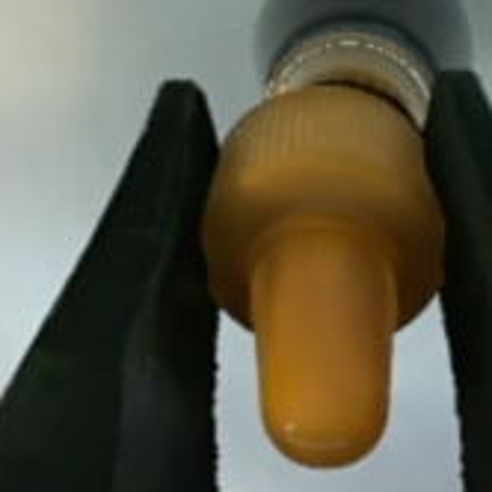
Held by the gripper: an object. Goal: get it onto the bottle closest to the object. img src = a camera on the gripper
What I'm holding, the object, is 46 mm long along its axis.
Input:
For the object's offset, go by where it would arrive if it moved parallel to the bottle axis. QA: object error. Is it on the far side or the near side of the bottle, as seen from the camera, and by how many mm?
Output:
Far side, 1.9 mm
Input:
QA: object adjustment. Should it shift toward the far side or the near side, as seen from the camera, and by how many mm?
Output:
Near side, 1.9 mm
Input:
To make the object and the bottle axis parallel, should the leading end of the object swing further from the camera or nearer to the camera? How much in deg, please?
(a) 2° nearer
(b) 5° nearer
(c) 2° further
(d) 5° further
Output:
d
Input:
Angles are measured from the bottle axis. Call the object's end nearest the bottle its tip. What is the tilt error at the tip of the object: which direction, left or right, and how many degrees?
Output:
Left, 7°
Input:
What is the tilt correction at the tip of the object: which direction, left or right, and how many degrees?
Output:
Right, 7°
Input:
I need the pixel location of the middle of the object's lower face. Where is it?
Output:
(323, 183)
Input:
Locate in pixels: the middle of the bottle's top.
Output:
(341, 161)
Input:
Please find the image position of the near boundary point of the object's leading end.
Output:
(345, 86)
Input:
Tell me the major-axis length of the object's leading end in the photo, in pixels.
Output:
217 px
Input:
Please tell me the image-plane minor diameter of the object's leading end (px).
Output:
183 px
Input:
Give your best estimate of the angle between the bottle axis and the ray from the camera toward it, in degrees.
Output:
23°
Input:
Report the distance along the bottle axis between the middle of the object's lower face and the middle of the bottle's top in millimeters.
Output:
5.0 mm
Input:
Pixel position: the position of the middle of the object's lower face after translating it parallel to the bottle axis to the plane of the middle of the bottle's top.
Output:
(326, 169)
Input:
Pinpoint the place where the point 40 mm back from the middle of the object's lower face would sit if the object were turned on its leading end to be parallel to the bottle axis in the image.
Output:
(277, 366)
